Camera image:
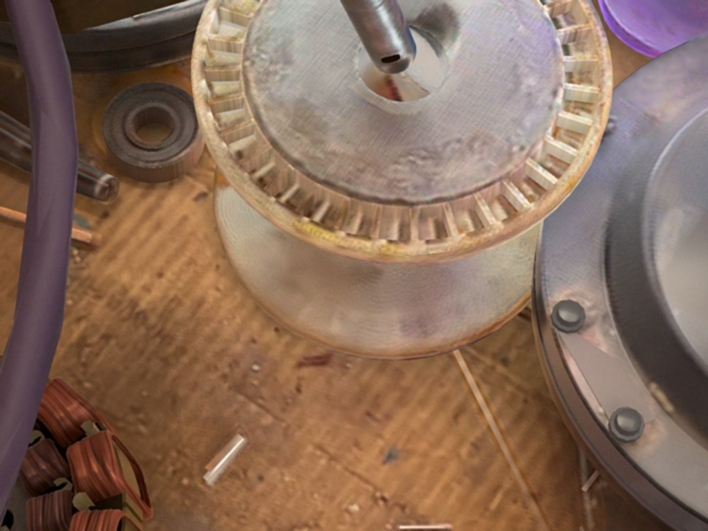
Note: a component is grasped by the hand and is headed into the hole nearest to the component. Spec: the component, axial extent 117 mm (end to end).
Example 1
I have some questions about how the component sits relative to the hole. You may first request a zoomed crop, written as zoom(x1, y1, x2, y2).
zoom(250, 0, 450, 200)
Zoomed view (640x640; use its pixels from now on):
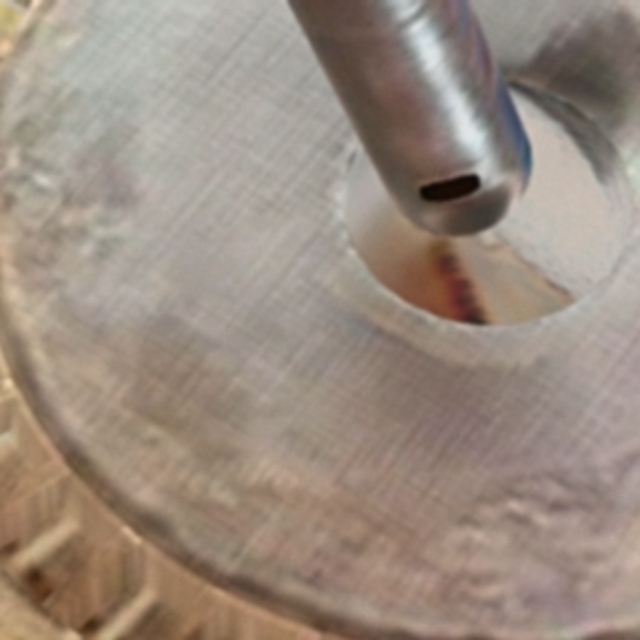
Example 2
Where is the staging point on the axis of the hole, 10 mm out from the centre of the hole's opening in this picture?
[493, 141]
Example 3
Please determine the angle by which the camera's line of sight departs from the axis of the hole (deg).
33
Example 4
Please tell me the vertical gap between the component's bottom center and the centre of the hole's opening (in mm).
5.5
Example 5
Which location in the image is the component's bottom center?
[458, 166]
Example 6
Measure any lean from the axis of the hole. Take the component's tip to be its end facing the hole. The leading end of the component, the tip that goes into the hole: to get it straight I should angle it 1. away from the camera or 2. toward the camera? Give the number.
2
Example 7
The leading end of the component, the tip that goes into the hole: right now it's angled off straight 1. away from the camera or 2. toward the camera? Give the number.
1
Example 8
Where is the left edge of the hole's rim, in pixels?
[341, 188]
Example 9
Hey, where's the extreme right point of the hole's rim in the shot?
[633, 213]
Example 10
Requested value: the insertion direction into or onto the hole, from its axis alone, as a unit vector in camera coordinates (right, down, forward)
[-0.02, 0.43, 0.90]
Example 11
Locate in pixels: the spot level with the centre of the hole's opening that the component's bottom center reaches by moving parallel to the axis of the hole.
[456, 199]
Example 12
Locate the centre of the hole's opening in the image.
[487, 201]
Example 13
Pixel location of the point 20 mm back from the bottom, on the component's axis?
[425, 95]
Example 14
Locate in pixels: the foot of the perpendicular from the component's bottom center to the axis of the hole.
[490, 168]
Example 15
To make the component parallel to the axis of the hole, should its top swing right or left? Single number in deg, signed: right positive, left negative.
10
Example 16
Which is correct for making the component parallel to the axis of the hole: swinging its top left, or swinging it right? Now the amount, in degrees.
10° right
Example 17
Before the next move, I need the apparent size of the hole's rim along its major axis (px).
291
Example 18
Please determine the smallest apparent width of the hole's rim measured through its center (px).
244
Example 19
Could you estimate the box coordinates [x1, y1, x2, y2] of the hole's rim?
[343, 80, 632, 325]
